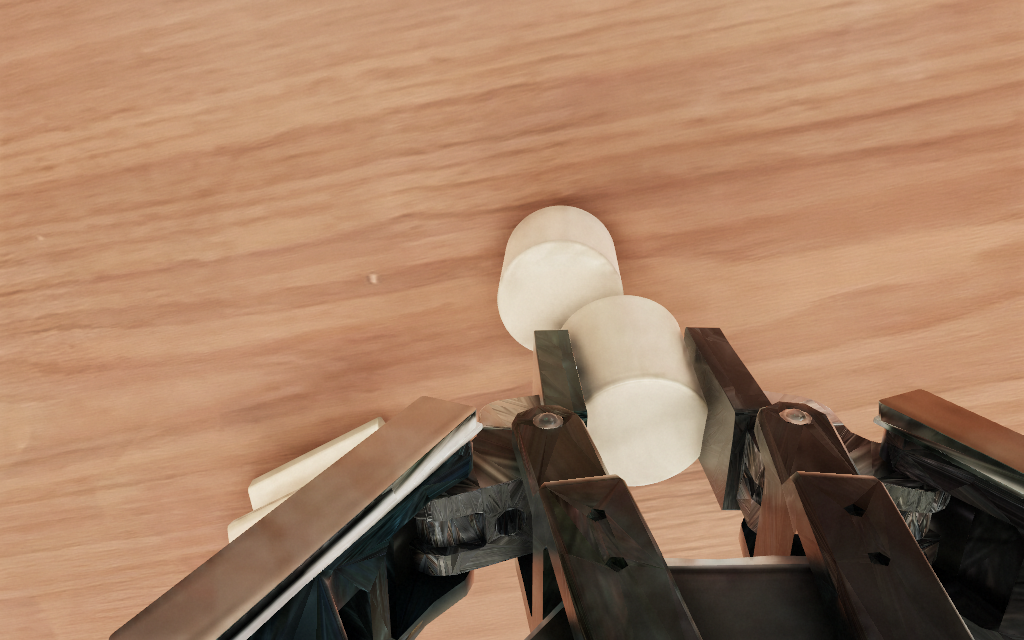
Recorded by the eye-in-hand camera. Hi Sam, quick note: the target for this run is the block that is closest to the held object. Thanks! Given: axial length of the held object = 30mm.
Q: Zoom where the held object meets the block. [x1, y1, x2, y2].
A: [420, 110, 850, 540]
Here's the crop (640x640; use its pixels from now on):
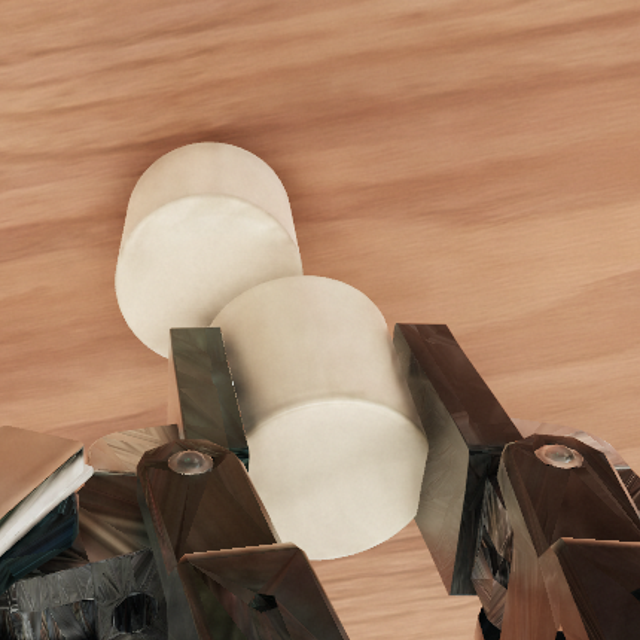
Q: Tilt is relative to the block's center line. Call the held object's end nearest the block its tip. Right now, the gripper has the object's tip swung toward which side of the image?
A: Left
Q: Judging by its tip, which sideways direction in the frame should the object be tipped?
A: Right
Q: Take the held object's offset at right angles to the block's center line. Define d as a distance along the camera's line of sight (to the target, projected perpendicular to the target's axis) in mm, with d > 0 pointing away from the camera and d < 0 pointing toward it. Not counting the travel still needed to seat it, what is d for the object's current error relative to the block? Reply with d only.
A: 12
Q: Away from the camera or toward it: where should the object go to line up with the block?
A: Toward it
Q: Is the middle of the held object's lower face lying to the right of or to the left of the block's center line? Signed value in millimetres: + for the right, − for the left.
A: 12
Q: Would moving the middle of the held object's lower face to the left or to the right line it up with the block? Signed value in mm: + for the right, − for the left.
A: -12
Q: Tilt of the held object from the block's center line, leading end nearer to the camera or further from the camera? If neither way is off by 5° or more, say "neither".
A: Nearer
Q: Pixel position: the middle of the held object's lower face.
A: [294, 352]
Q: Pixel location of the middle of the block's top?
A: [209, 285]
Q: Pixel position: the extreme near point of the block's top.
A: [196, 195]
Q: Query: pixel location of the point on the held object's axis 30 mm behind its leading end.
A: [326, 485]
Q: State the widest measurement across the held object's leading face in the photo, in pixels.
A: 190 px
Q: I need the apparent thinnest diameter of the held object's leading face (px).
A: 148 px
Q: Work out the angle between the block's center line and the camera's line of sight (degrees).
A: 22.4°
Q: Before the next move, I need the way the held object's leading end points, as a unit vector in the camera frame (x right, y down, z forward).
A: [-0.03, -0.55, 0.83]
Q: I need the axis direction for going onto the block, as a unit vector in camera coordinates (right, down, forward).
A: [0.04, -0.40, 0.91]
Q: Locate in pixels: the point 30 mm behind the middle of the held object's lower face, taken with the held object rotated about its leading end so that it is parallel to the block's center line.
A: [313, 453]
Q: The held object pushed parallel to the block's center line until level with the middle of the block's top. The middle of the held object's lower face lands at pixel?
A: [293, 344]
